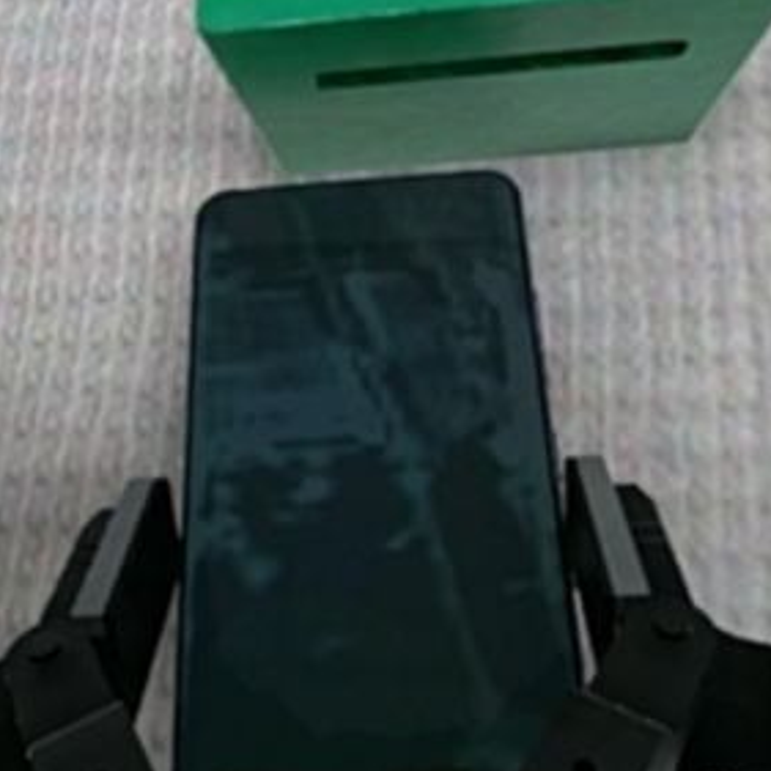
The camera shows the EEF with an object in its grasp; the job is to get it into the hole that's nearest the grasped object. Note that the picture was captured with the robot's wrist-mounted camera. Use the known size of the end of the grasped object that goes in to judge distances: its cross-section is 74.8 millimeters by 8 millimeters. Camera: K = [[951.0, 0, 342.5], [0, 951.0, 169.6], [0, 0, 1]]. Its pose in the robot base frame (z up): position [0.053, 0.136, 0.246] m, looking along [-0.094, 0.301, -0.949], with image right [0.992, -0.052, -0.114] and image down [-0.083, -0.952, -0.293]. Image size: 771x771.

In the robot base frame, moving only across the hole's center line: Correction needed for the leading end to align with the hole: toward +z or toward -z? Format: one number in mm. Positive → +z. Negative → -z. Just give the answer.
28.3
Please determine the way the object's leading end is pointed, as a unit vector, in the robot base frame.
[0.00, 0.98, -0.17]
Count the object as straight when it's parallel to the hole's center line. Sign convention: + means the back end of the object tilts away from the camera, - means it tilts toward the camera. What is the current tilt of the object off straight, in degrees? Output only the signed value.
-10
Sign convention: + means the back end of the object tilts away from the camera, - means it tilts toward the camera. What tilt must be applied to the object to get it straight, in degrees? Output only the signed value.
+10
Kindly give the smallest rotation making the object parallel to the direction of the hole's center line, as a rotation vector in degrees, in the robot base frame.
[10, 0, 0]
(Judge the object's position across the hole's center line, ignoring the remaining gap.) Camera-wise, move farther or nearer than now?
Nearer
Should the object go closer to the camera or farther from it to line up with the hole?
Closer
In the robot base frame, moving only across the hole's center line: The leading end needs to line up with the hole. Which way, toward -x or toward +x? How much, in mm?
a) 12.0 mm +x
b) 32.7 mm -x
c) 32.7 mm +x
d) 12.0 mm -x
c
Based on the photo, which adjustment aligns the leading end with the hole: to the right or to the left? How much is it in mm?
right, 32.4 mm
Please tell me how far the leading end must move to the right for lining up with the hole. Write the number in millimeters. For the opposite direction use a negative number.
32.4
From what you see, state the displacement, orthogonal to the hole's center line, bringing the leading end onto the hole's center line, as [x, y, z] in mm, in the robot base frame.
[32.7, 0.0, 28.3]
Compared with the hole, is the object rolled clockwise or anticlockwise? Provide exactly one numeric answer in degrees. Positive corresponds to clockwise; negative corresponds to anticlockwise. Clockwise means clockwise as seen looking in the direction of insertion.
1
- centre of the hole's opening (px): [496, 65]
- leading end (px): [355, 181]
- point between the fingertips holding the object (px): [367, 500]
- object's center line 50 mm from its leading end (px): [364, 397]
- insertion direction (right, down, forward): [-0.05, -0.95, 0.30]
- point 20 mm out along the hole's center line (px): [506, 158]
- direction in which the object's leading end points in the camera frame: [-0.03, -0.89, 0.46]
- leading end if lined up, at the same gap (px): [503, 128]
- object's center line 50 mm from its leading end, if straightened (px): [368, 403]
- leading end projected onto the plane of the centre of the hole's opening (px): [352, 126]
